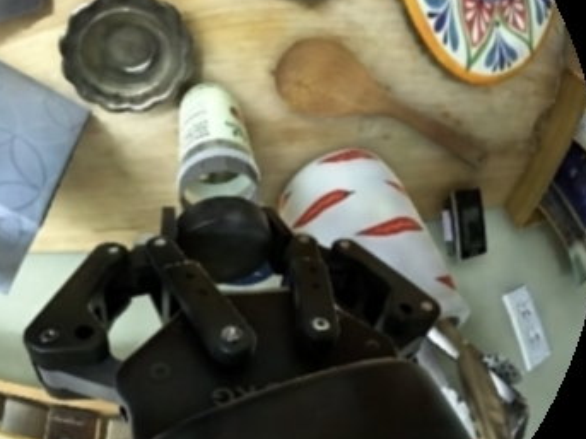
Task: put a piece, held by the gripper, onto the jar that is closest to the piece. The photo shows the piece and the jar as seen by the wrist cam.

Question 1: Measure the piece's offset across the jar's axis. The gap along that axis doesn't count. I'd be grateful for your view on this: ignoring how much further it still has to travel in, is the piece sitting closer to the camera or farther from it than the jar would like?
farther

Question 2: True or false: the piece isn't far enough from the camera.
False

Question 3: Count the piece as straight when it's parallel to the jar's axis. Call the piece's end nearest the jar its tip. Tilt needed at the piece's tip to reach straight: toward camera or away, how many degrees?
Toward, 4°

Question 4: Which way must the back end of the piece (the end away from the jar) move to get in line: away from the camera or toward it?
Away from the camera

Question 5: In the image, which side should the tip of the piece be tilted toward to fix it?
Right

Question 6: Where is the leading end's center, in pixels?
x=219, y=233

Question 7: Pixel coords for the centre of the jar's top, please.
x=220, y=201

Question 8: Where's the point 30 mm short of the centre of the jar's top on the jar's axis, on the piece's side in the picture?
x=225, y=246

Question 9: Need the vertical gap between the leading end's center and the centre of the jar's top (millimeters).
15 mm

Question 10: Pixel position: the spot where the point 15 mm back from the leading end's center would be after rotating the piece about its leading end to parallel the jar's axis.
x=221, y=257

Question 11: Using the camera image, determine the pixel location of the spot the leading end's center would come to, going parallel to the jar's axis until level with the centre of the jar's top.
x=217, y=212

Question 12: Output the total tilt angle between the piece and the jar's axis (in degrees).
6 degrees
